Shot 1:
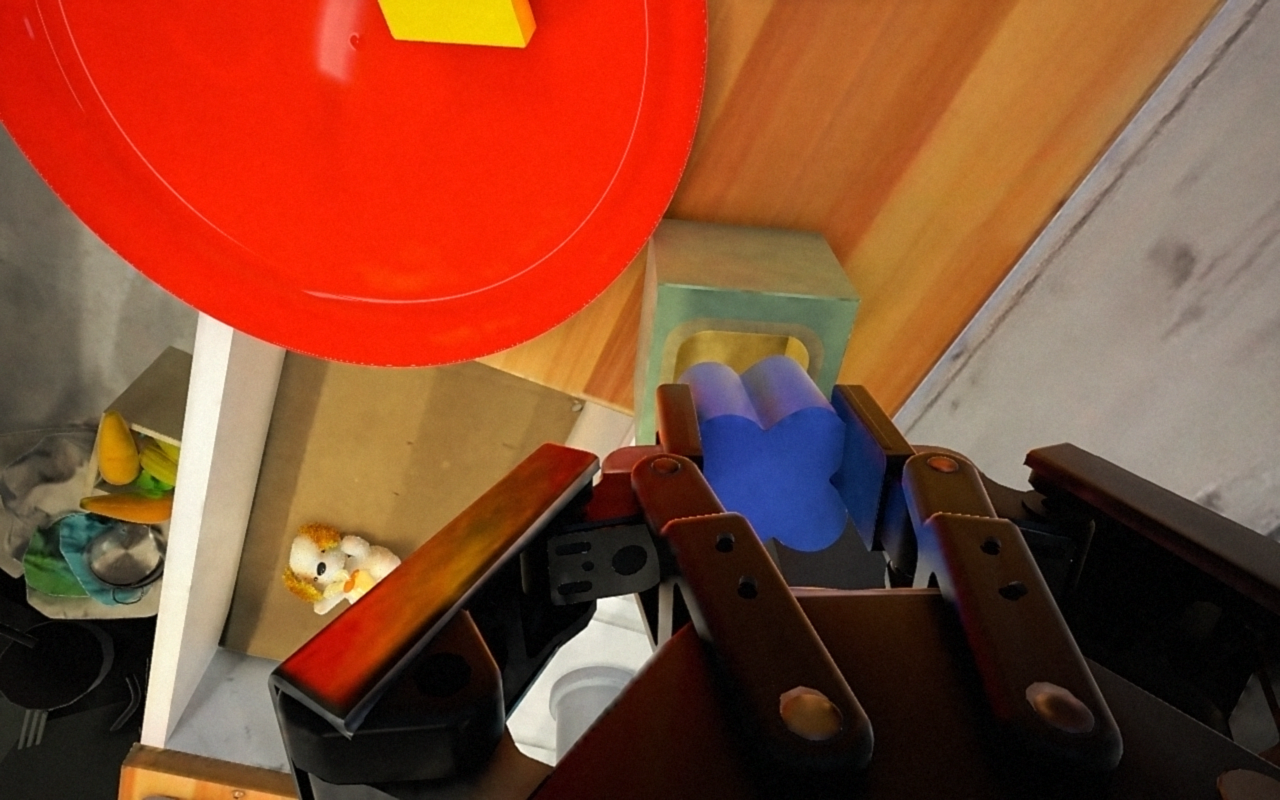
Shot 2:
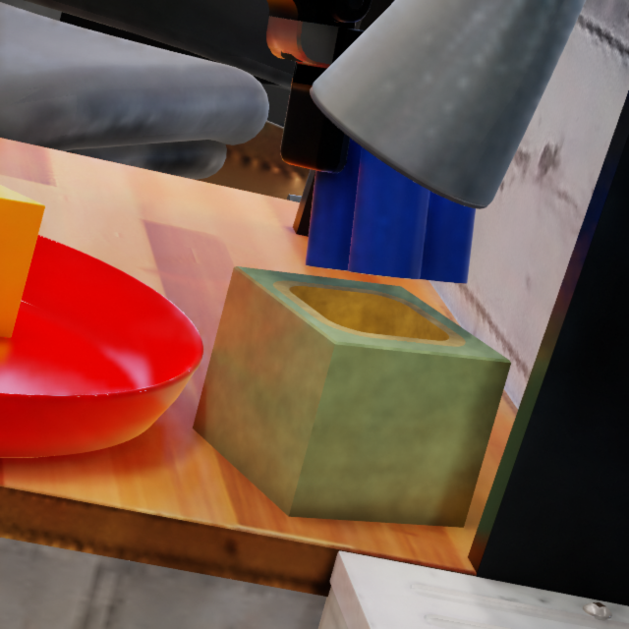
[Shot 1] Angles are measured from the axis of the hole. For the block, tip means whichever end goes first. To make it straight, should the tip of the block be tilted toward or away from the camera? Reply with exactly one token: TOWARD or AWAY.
TOWARD
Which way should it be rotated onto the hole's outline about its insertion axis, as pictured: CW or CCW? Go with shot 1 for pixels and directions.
CW
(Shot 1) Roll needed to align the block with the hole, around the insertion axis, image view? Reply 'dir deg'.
cw 10
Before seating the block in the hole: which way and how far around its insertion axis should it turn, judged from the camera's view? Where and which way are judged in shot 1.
clockwise 10°
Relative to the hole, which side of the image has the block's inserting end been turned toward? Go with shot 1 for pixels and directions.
Left
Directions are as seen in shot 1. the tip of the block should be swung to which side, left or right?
right
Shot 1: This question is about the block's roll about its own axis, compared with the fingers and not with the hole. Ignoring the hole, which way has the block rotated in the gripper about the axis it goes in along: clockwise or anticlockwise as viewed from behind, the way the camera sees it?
anticlockwise
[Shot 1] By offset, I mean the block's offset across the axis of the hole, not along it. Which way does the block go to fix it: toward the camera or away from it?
Toward the camera, 2.2 mm.
